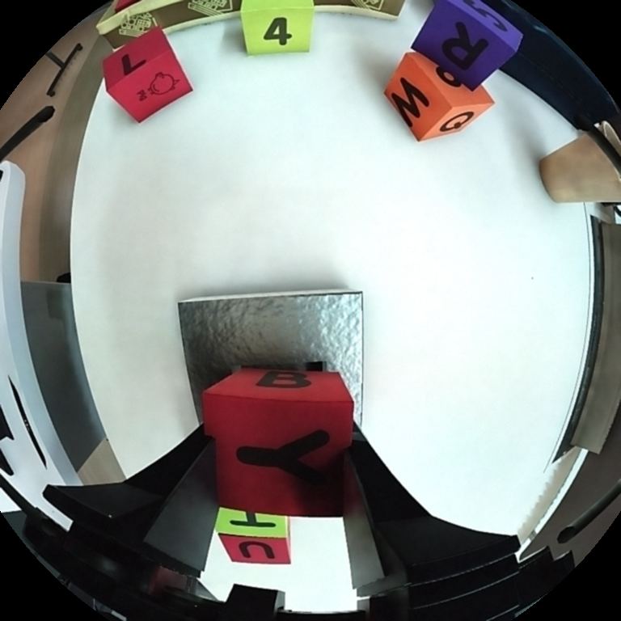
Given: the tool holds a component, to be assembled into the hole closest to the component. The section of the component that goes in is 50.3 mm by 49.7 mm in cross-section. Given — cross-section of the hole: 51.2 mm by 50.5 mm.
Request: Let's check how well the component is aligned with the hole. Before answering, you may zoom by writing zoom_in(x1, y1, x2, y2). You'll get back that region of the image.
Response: zoom_in(210, 320, 440, 550)
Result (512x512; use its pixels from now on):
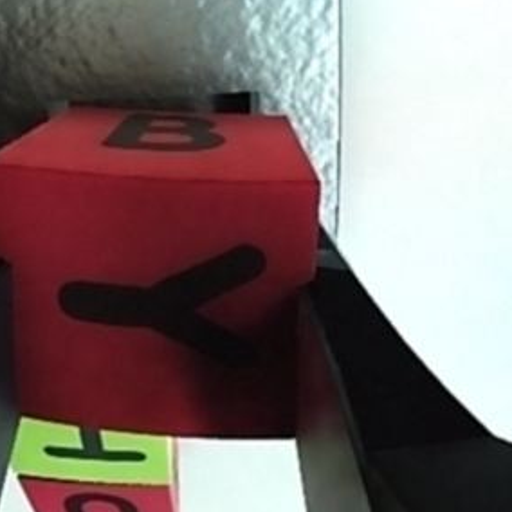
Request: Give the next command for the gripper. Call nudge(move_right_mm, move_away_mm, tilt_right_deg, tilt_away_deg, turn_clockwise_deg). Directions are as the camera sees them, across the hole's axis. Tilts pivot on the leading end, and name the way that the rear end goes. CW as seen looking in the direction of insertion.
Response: nudge(-4.1, -0.6, 5, 10, -5)
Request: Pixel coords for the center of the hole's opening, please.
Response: (160, 190)
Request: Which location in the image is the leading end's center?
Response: (176, 213)
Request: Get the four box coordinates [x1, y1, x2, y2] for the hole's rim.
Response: [46, 90, 264, 271]
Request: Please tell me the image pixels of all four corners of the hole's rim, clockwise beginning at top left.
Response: (46, 101), (259, 90), (264, 262), (75, 271)
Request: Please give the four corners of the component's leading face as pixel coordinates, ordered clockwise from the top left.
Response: (71, 105), (288, 114), (277, 305), (77, 293)
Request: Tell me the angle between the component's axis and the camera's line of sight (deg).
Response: 21°
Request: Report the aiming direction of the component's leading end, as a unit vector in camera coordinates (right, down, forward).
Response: [0.01, 0.05, 1.00]
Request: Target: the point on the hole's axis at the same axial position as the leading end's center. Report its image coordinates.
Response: (159, 209)
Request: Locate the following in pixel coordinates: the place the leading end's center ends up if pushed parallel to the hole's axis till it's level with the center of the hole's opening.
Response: (176, 193)
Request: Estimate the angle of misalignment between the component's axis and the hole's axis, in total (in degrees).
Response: 12°
